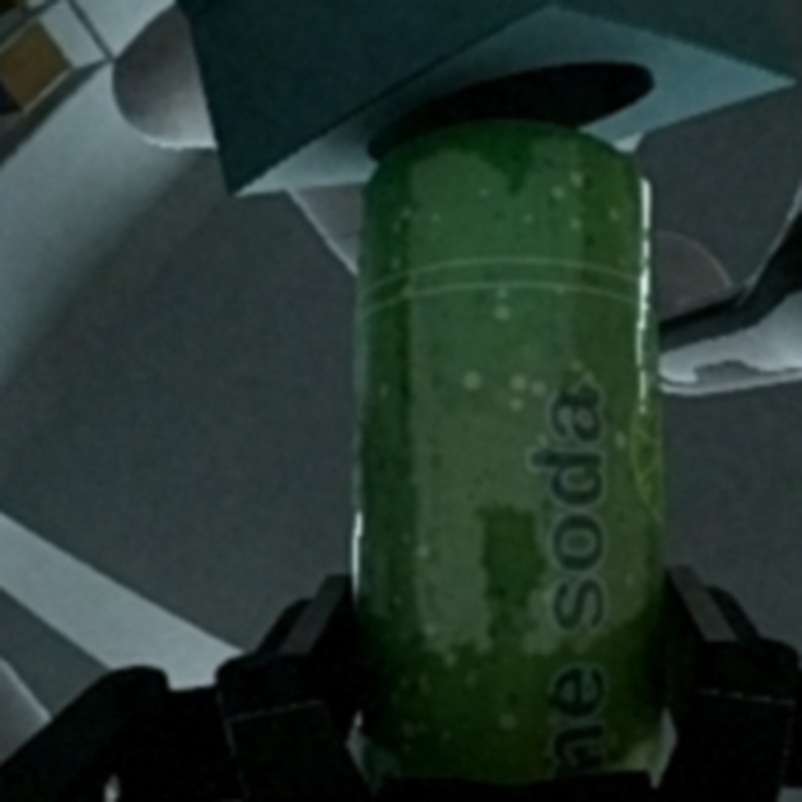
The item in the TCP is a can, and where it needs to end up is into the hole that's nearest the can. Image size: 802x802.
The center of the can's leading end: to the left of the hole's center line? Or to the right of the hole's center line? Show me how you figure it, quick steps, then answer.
Leading end at [504, 175], hole at [512, 117]
Gap along the axis ≈ 12.4 mm
Pushed straight in, it lands at [488, 118]
Its miss has a component of 22.8 px to the left
Scale that way ≈ 4.97 px/mm
Offset = 22.8 / 4.97 = 4.6 mm
So: left
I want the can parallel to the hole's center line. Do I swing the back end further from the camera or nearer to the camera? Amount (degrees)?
further, 17 degrees
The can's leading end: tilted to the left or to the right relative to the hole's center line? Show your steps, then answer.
Leading end at [504, 175]
50 mm back along its center line: [507, 423]
If it were straight, that would be at [569, 416]
The difference has a component of 57.7 px to the left
At about 5.2 px/mm, that's 57.7 / 5.2 = 11.1 mm
Its back end leans asin(11.1 / 50) = 13° that way, so its leading end points to the right
So: right
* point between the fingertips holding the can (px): [509, 620]
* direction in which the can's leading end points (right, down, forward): [-0.01, -1.00, 0.05]
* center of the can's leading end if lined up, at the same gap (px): [528, 173]
